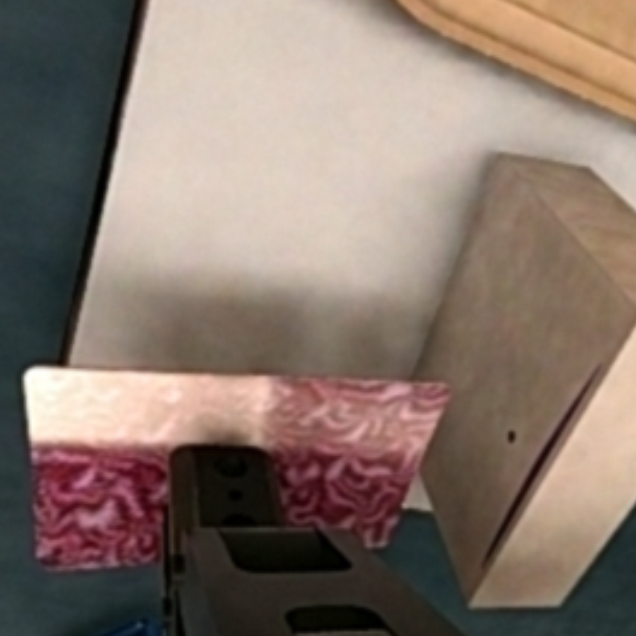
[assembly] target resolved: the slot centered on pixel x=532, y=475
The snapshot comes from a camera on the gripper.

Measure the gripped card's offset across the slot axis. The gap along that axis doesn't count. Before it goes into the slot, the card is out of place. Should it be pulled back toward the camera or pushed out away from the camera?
Pulled back

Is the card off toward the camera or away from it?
away

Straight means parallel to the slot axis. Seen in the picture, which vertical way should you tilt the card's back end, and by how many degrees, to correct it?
Up, 2°

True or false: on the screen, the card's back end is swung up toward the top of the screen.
False

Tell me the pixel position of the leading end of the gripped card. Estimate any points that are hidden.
x=417, y=471

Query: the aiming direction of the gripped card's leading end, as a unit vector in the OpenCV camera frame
[0.96, 0.02, 0.29]

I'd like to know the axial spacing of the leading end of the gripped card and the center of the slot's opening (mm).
19.8

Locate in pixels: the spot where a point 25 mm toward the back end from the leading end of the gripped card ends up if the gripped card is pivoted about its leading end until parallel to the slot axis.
x=319, y=468

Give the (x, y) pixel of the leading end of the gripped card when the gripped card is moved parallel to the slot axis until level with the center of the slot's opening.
x=489, y=474
